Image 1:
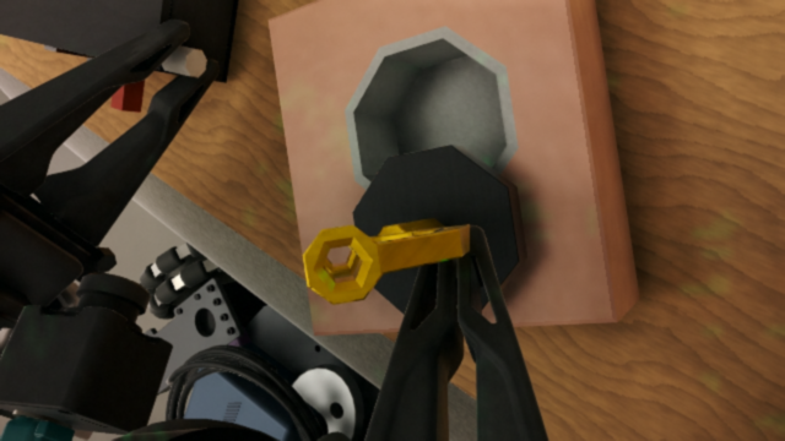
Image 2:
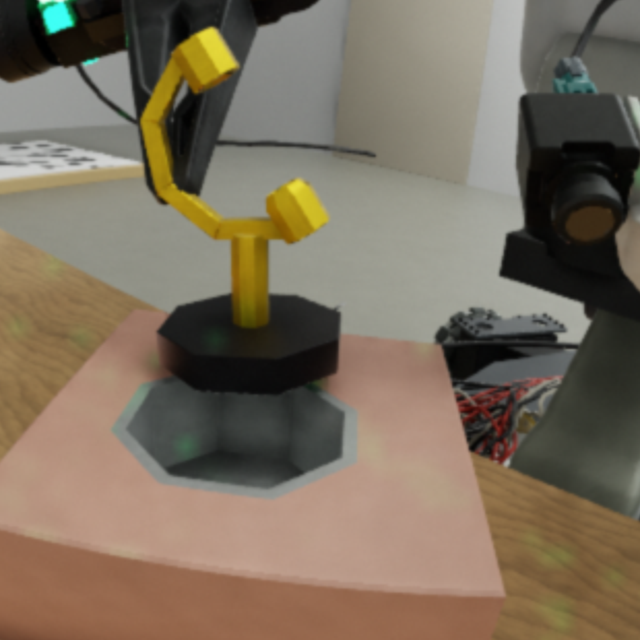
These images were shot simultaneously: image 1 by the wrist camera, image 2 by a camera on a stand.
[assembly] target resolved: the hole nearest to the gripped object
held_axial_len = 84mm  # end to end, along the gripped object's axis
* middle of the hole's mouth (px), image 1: [424, 127]
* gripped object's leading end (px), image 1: [443, 232]
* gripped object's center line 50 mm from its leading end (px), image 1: [359, 252]
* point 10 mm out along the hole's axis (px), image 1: [408, 125]
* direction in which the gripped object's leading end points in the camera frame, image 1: [0.43, -0.07, 0.90]
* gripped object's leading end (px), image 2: [252, 356]
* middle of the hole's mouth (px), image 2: [239, 421]
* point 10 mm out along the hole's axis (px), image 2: [240, 381]
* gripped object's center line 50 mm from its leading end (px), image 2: [249, 166]
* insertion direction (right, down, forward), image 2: [-0.12, 0.93, 0.34]
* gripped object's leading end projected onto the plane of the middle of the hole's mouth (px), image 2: [252, 362]
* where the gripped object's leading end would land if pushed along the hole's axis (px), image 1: [446, 231]

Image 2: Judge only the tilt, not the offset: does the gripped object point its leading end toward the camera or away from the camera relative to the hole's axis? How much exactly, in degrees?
toward, 1°

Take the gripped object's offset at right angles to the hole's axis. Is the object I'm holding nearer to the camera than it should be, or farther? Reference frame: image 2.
It's farther than it should be.

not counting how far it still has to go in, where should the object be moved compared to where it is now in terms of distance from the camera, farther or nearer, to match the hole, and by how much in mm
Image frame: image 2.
nearer, 31 mm

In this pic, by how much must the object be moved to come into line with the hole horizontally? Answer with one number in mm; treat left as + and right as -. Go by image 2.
+3 mm

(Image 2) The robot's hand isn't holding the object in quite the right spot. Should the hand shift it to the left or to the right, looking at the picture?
It should shift it to the left.

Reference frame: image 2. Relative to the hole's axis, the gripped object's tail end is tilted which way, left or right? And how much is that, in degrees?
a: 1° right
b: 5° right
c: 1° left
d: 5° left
d

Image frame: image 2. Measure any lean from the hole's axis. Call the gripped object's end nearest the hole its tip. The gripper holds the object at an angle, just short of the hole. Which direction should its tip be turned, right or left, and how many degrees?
Left, 5 degrees
